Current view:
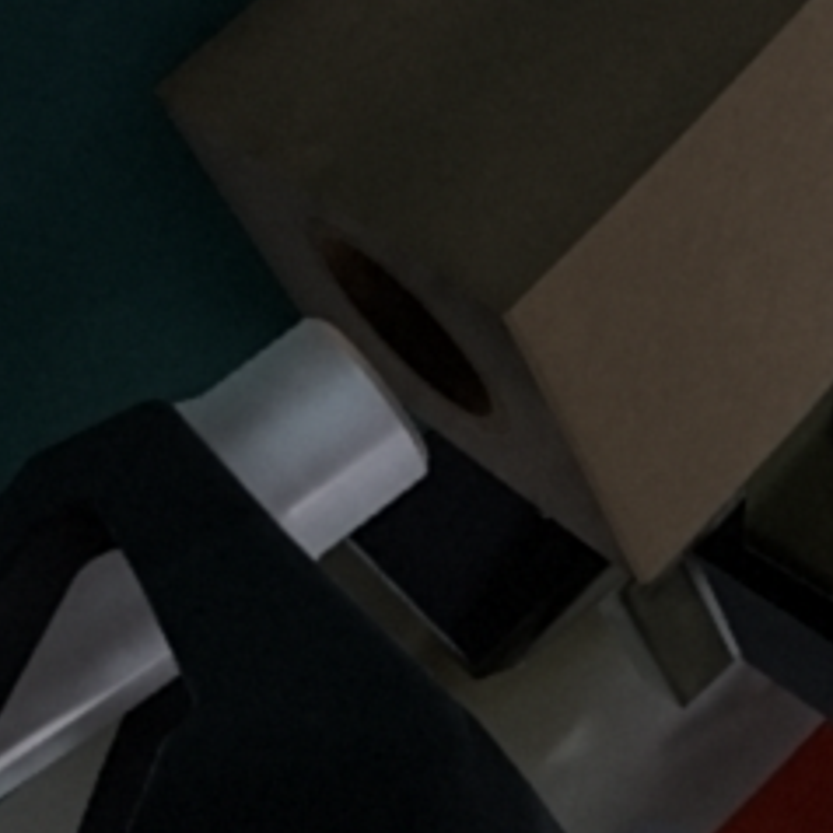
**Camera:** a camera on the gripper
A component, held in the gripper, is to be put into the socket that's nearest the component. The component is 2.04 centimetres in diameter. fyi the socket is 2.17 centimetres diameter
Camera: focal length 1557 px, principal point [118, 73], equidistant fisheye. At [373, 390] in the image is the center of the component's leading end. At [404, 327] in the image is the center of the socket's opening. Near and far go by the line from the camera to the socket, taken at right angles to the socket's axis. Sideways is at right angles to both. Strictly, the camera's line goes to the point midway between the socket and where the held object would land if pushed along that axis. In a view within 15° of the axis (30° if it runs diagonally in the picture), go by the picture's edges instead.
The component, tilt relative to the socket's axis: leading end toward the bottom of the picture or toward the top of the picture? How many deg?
6 deg down
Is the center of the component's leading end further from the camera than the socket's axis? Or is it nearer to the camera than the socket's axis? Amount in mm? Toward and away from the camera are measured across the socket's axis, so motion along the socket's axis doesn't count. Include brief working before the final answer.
Leading end at [373, 390], socket at [404, 327]
Gap along the axis ≈ 4.7 mm
Pushed straight in, it lands at [409, 355]
Its miss has a component of 15.5 px further from the camera
Scale that way ≈ 2.31 px/mm
Offset = 15.5 / 2.31 = 6.7 mm
=> 6.7 mm further
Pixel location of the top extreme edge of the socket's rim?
[320, 238]
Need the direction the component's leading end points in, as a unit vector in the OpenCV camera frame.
[0.81, -0.57, 0.13]
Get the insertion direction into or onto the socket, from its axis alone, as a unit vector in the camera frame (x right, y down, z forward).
[0.75, -0.64, 0.18]
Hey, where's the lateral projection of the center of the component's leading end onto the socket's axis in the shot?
[366, 363]
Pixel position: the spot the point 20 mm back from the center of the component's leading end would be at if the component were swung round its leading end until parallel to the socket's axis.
[211, 539]
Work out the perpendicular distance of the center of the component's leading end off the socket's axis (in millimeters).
7.0
